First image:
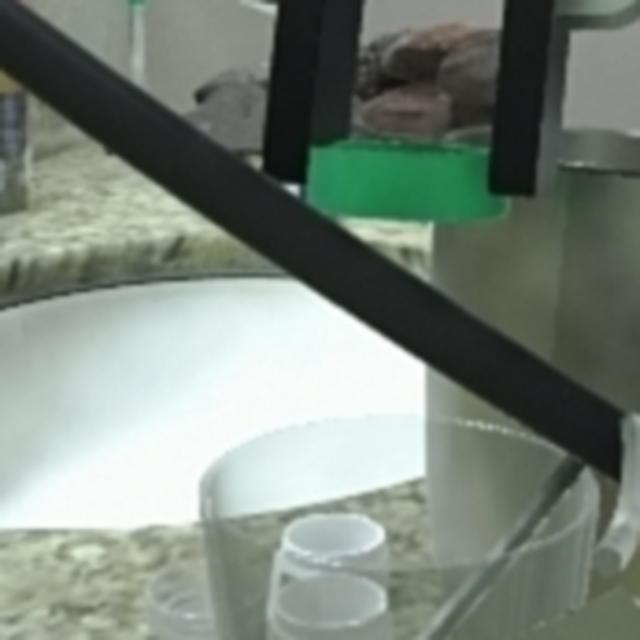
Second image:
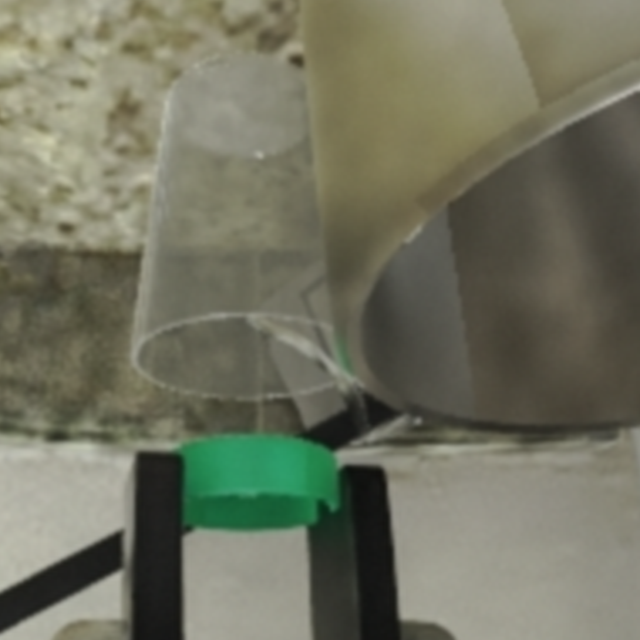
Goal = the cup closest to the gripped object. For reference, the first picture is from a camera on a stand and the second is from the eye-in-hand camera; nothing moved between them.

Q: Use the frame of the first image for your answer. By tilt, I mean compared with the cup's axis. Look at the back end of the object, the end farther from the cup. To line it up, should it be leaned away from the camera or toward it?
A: Toward it

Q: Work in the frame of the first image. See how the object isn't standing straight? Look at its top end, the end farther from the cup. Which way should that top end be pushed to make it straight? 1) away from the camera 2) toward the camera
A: 2

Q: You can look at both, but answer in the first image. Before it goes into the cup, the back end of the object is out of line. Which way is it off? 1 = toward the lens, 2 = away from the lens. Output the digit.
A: 2

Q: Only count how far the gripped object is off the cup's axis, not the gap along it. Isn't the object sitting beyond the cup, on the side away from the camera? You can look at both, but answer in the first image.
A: Yes

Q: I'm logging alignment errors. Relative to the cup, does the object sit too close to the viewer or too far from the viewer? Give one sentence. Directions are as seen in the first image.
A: It sits too far from the viewer.

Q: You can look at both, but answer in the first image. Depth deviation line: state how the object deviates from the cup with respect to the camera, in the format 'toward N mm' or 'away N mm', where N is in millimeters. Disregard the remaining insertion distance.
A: away 31 mm
